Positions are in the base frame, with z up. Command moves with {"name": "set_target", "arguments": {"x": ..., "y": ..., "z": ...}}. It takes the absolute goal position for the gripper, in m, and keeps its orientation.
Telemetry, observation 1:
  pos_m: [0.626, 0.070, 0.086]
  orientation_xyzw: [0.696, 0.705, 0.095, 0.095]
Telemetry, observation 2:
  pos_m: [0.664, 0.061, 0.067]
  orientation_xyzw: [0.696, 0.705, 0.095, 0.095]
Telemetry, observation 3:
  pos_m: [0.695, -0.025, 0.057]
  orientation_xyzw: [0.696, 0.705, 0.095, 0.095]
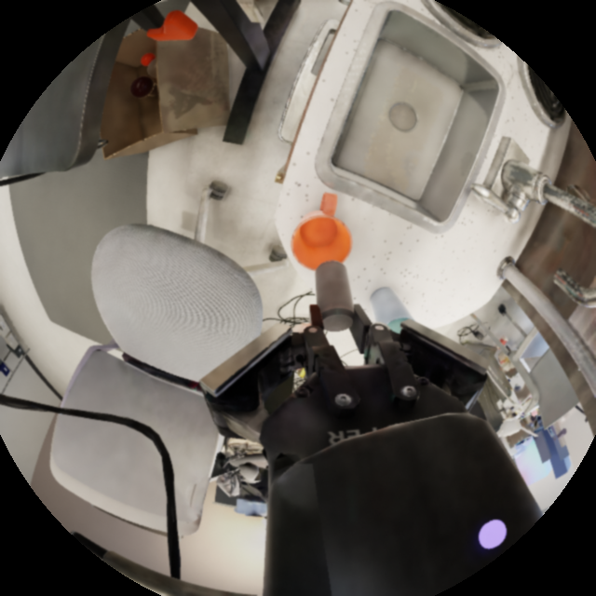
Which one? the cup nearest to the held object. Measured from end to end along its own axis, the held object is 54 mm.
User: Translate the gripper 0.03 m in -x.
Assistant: {"name": "set_target", "arguments": {"x": 0.665, "y": -0.025, "z": 0.057}}
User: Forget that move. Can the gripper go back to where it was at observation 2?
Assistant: {"name": "set_target", "arguments": {"x": 0.664, "y": 0.061, "z": 0.067}}
